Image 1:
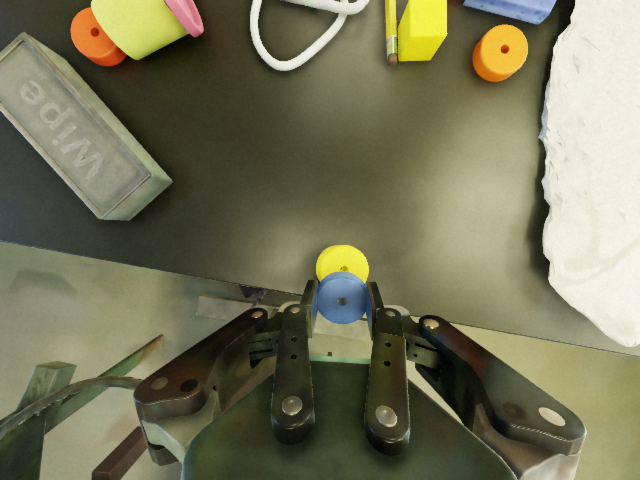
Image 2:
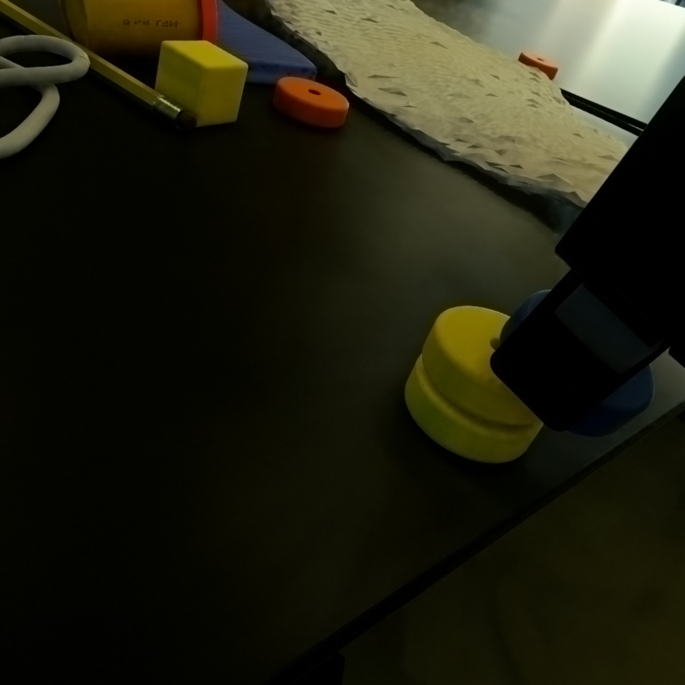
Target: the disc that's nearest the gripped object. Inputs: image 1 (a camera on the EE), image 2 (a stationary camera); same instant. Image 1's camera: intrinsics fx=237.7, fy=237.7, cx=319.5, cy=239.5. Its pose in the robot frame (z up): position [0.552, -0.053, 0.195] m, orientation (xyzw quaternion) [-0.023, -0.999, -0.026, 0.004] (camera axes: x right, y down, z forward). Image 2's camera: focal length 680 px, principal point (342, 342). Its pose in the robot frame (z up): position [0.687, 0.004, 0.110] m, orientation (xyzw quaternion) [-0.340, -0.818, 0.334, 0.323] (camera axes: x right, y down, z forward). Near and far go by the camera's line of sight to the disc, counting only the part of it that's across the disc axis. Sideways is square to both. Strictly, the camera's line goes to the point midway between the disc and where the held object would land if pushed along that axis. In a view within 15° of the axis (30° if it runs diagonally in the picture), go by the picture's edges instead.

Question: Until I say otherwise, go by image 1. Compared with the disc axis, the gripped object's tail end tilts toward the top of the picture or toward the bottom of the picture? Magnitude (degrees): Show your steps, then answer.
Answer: Leading end at (341, 293)
10 mm back along its center line: (341, 300)
If it were straight, that would be at (343, 298)
The difference has a component of 3.0 px toward the bottom of the picture
At about 1.45 px/mm, that's 3.0 / 1.45 = 2.1 mm
Its tail end leans asin(2.1 / 10) = 12° that way, so its leading end points toward the top of the picture
Answer: down, 12 degrees
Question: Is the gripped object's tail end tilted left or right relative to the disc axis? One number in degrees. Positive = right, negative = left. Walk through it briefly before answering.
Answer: Leading end at (341, 293)
10 mm back along its center line: (341, 300)
If it were straight, that would be at (343, 298)
The difference has a component of 1.4 px left
At about 1.47 px/mm, that's 1.4 / 1.47 = 1.0 mm
Its tail end leans asin(1.0 / 10) = 6° that way, so its leading end points right
Answer: -6
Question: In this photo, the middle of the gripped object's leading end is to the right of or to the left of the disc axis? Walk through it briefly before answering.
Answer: Leading end at (341, 293), disc at (344, 270)
Gap along the axis ≈ 4.3 mm
Pushed straight on, it lands at (341, 292)
Its miss has a component of 3.0 px left
Scale that way ≈ 1.36 px/mm
Offset = 3.0 / 1.36 = 2.2 mm
Answer: left
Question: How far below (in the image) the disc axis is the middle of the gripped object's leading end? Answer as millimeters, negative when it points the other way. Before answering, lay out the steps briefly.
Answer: Leading end at (341, 293), disc at (344, 270)
Gap along the axis ≈ 4.3 mm
Pushed straight on, it lands at (341, 292)
Its miss has a component of 21.8 px toward the bottom of the picture
Scale that way ≈ 1.35 px/mm
Offset = 21.8 / 1.35 = 16.1 mm
Answer: 16.1
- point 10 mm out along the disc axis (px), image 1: (346, 273)
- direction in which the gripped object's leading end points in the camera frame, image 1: [0.09, -0.25, 0.96]
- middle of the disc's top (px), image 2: (502, 346)
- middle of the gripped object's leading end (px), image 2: (561, 373)
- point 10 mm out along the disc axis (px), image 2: (519, 315)
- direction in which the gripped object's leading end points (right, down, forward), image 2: [-0.39, 0.60, 0.70]
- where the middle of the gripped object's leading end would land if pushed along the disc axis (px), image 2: (553, 386)
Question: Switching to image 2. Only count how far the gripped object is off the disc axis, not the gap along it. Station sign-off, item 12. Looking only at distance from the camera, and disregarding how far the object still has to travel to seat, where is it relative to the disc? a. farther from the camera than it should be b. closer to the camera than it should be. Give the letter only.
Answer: b
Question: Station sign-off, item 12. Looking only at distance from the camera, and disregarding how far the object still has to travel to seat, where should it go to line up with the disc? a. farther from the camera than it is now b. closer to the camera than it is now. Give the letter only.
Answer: a
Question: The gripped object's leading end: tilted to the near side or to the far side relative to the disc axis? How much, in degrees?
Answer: far side, 7 degrees
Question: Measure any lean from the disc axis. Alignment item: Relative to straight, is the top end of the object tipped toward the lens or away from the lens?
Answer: The top end is tipped 7° toward the lens.
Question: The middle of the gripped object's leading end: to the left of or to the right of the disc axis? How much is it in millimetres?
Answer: right, 15.7 mm
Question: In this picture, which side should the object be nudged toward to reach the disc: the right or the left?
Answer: It should be nudged toward the left.
